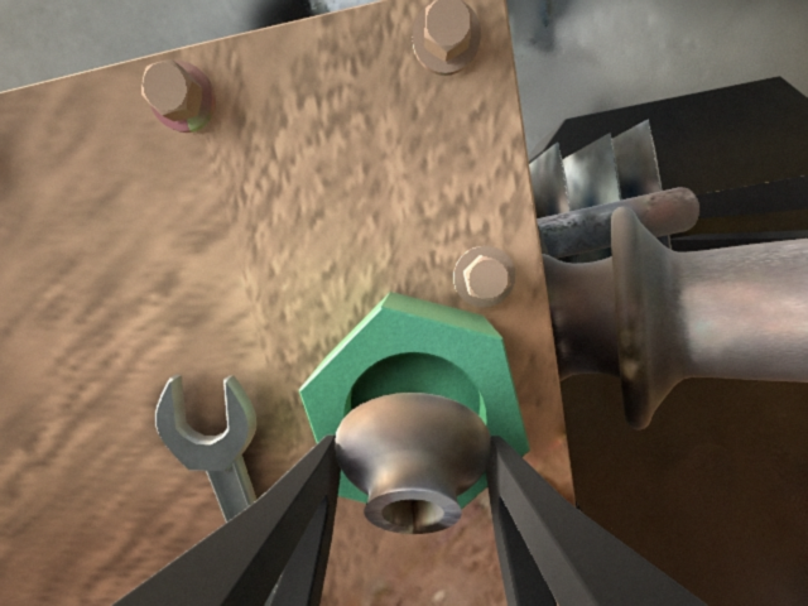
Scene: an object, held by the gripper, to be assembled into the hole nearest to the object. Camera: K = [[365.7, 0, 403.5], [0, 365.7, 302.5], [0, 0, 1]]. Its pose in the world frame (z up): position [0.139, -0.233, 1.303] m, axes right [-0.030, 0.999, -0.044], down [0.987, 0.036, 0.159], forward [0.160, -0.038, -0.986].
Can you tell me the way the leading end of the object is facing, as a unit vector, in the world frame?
[-0.47, -0.03, -0.88]
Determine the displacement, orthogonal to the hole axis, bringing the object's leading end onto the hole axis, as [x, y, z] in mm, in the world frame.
[0.6, 0.3, 0.0]
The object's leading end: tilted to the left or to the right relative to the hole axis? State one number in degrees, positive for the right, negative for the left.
-2
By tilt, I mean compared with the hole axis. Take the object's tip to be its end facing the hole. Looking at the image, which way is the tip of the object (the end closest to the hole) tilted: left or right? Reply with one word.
left
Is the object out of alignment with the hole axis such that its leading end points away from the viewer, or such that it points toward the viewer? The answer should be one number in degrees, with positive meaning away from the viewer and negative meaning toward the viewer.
-28
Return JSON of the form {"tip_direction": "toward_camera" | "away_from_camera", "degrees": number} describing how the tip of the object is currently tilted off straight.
{"tip_direction": "toward_camera", "degrees": 28}
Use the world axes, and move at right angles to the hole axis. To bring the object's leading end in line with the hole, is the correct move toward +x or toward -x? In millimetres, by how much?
+x, 1 mm
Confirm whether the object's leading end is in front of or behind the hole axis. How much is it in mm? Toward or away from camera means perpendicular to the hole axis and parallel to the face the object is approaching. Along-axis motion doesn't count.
in front, 1 mm
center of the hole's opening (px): (414, 421)
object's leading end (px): (412, 437)
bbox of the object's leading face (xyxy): [338, 389, 488, 475]
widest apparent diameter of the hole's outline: 143 px
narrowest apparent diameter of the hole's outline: 133 px
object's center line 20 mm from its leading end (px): (412, 512)
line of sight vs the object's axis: 57°
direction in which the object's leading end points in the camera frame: [0.02, -0.60, 0.80]
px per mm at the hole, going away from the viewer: 3.0
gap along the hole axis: 11 mm
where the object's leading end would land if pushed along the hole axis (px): (413, 419)
